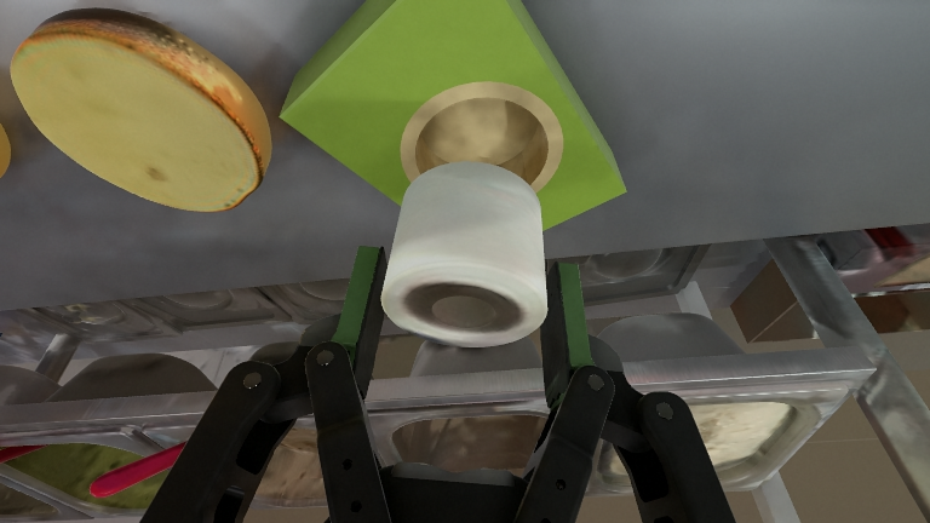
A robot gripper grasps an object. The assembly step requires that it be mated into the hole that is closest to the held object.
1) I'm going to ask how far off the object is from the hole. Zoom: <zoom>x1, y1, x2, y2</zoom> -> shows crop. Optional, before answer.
<zoom>260, 70, 630, 440</zoom>
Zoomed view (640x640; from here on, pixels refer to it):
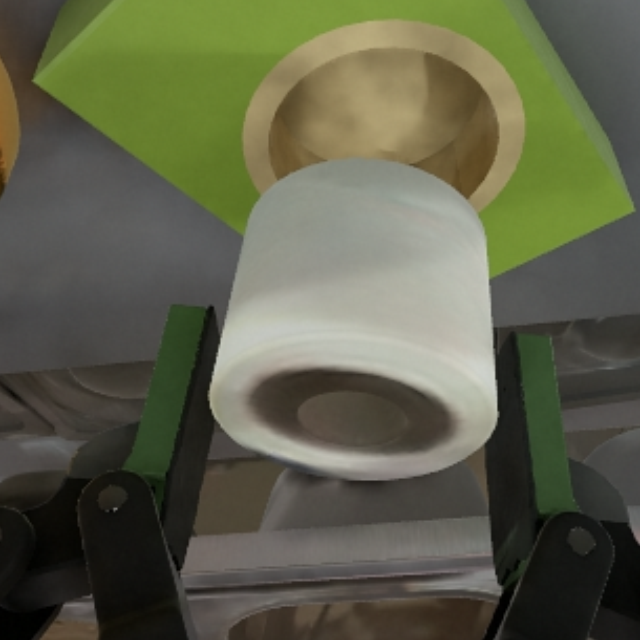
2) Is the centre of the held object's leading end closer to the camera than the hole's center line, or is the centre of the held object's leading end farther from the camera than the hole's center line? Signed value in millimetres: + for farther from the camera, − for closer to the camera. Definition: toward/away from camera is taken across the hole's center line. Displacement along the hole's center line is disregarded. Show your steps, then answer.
Leading end at (365, 251), hole at (383, 151)
Gap along the axis ≈ 36.4 mm
Pushed straight in, it lands at (359, 150)
Its miss has a component of 3.0 px closer to the camera
Scale that way ≈ 2.9 px/mm
Offset = 3.0 / 2.9 = 1.0 mm
Answer: -1.0
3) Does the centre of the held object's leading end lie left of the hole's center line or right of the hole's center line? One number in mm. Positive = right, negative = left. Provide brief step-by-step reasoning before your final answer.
Leading end at (365, 251), hole at (383, 151)
Gap along the axis ≈ 36.4 mm
Pushed straight in, it lands at (359, 150)
Its miss has a component of 23.6 px left
Scale that way ≈ 3.68 px/mm
Offset = 23.6 / 3.68 = 6.4 mm
Answer: -6.4
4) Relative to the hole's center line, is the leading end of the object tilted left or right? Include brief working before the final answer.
Leading end at (365, 251)
30 mm back along its center line: (357, 352)
If it were straight, that would be at (370, 354)
The difference has a component of 13.1 px left
At about 4.64 px/mm, that's 13.1 / 4.64 = 2.8 mm
Its back end leans asin(2.8 / 30) = 5° that way, so its leading end points right
Answer: Right
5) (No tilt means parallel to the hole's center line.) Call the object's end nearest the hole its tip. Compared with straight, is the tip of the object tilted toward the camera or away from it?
The tip is tilted 2° away from the camera.
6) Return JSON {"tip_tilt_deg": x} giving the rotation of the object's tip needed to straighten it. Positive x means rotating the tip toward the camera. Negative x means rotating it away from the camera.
{"tip_tilt_deg": 2}
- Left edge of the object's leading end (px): (248, 251)
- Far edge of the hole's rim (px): (387, 231)
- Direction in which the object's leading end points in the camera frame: [0.07, -0.80, 0.60]
